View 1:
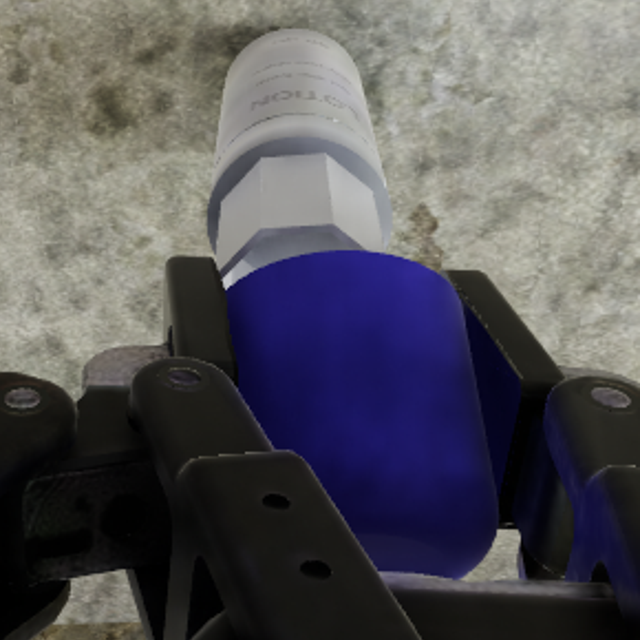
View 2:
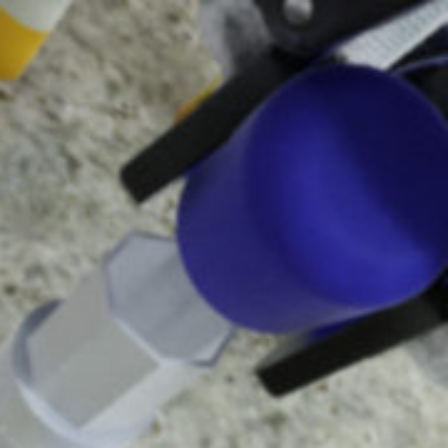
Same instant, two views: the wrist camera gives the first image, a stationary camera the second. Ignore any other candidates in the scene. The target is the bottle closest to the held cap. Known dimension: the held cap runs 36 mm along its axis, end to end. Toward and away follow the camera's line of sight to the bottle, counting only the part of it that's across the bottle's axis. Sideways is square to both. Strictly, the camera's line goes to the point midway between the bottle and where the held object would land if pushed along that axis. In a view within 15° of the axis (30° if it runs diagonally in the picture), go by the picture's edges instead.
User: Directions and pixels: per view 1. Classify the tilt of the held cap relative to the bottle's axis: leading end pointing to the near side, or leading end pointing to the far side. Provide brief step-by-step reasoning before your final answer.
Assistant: If it were straight, the held cap would be seen about 29° from end-on
It's seen about 57° from end-on
Its rear end leans 57 - 29 = 28° to the far side, so its leading end points to the near side
Answer: Near side
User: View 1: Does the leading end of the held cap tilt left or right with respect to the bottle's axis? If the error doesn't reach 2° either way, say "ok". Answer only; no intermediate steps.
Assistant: ok
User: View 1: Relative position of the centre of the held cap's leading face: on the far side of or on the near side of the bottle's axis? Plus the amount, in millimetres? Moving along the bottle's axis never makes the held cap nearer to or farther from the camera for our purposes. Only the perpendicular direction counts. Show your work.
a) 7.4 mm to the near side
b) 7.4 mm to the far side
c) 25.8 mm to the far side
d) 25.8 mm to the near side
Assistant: View 1: leading end at (332, 326), bottle at (301, 304)
View 2: leading end at (273, 234), bottle at (172, 297)
Let g be the gap along the axis, d the offset away from view 1's camera, and s the offset to the right in view 1
s ≈ 4.5 mm
In view 1 it looks 3.4 mm out along the axis: 0.47 g + 0.88 d - 0.02 s = 3.4
In view 2 it looks 20.9 mm out along the axis: 0.72 g - 0.69 d + 0.1 s = 20.9
Solving: g = 21.3 mm, d = -7.4 mm
Answer: a
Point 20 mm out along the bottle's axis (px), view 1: (305, 367)
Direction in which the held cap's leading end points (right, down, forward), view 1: [0.06, -0.78, 0.62]
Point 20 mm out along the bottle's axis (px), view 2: (235, 242)
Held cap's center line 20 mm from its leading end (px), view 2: (326, 204)
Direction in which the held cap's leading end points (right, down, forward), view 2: [-0.38, 0.09, 0.92]
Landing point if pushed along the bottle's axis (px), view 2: (204, 291)
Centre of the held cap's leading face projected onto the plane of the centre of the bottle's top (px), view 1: (325, 261)
